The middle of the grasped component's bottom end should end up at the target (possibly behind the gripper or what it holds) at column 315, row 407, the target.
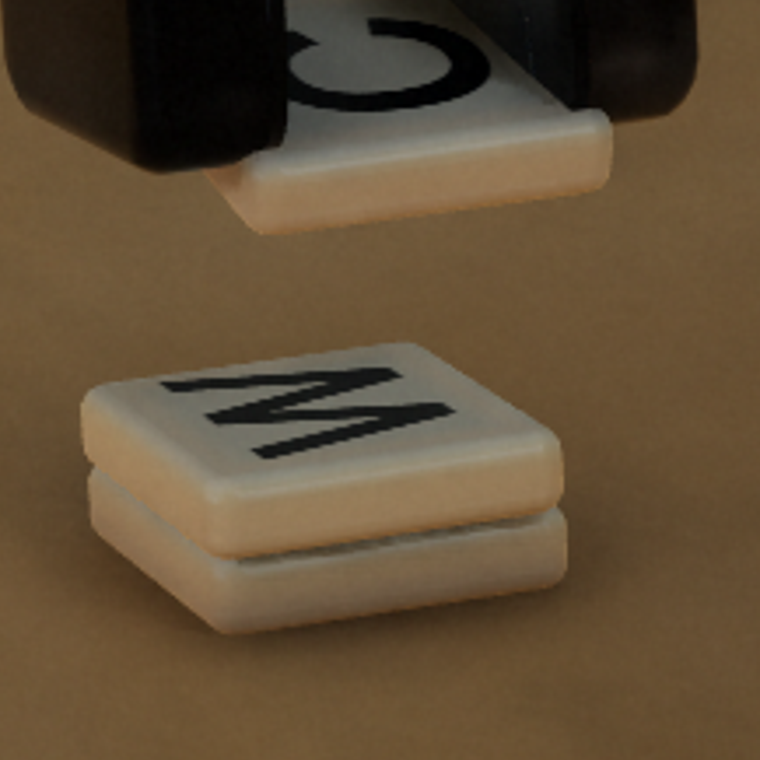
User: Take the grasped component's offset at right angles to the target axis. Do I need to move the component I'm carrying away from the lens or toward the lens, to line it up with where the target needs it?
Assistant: I need to move it toward the lens.
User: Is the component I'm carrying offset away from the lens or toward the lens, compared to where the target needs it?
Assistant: It's offset away from the lens.
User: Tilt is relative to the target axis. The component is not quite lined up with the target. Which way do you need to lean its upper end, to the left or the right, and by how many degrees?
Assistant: To the left, 4°
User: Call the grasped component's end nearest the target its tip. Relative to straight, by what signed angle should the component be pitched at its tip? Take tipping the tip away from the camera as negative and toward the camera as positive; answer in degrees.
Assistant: +11°
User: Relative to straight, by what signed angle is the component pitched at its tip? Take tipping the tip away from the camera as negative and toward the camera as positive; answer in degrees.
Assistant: -11°
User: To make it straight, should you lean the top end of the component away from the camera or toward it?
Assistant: away
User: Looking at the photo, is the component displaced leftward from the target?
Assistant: No
